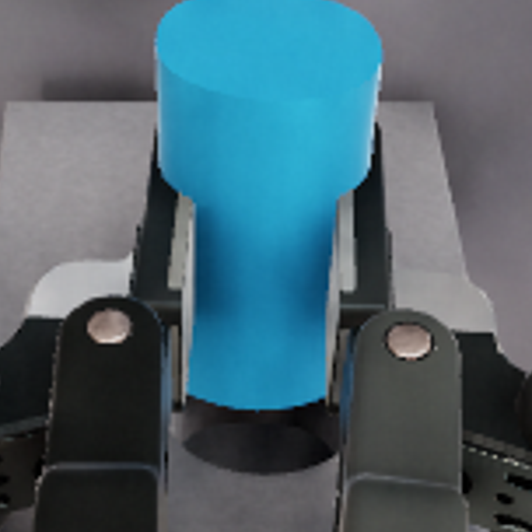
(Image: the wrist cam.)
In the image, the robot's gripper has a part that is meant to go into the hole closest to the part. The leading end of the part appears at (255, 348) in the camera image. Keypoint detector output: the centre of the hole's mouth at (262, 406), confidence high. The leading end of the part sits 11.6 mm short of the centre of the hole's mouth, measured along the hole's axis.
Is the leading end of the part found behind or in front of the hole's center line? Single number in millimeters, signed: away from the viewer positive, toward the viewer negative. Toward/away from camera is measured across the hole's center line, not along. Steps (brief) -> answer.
Leading end at (255, 348), hole at (262, 406)
Gap along the axis ≈ 11.6 mm
Pushed straight in, it lands at (252, 389)
Its miss has a component of 16.5 px away from the viewer
Scale that way ≈ 5.21 px/mm
Offset = 16.5 / 5.21 = 3.2 mm
Answer: 3.2
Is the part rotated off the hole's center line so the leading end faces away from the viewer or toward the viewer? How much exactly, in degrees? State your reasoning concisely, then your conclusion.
Leading end at (255, 348)
50 mm back along its center line: (277, 91)
If it were straight, that would be at (275, 119)
The difference has a component of 29.7 px away from the viewer
At about 5.47 px/mm, that's 29.7 / 5.47 = 5.4 mm
Its rear end leans asin(5.4 / 50) = 6° that way, so its leading end points toward the viewer
Answer: 6° toward
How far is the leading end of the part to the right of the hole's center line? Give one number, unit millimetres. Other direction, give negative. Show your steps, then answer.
Leading end at (255, 348), hole at (262, 406)
Gap along the axis ≈ 11.6 mm
Pushed straight in, it lands at (252, 389)
Its miss has a component of 12.1 px to the left
Scale that way ≈ 6.13 px/mm
Offset = 12.1 / 6.13 = 2.0 mm
Answer: -2.0
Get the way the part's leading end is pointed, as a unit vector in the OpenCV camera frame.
[-0.06, 0.72, 0.69]
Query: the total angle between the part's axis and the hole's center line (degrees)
6
